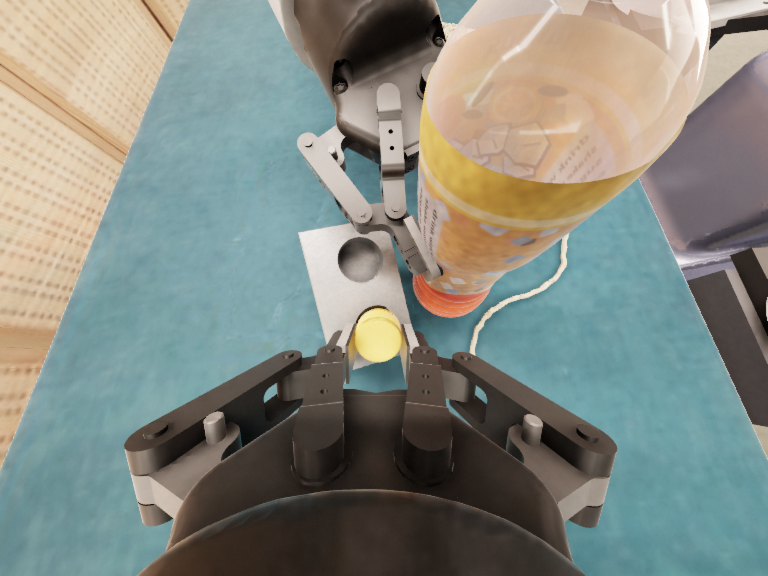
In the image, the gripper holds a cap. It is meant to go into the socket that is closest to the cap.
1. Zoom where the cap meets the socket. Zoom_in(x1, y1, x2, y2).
zoom_in(320, 270, 420, 370)
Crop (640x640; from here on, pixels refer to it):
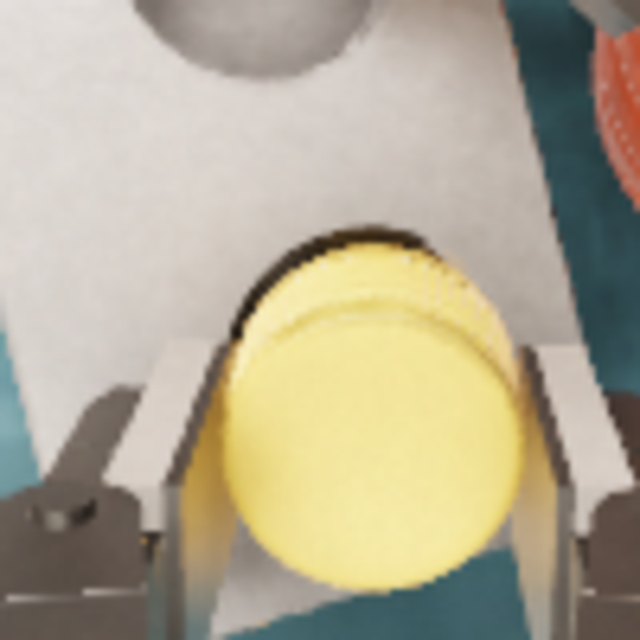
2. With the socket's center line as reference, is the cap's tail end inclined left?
yes
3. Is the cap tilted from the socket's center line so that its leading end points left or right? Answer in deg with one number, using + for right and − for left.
12
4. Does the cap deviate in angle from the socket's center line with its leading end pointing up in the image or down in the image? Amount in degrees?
up, 11°
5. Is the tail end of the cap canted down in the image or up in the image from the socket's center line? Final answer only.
down
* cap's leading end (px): (375, 380)
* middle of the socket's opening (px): (368, 370)
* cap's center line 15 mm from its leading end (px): (374, 432)
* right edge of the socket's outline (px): (507, 366)
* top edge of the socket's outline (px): (368, 225)
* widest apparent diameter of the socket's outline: 293 px
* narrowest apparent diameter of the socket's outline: 280 px
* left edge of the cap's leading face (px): (236, 375)
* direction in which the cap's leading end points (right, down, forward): [-0.01, -0.17, 0.99]
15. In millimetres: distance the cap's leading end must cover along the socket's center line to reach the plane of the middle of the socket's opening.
Unclear when looking along the axis: probably 0 to 18 mm. A side view would settle it.
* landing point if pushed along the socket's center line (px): (362, 370)
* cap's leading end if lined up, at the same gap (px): (381, 381)
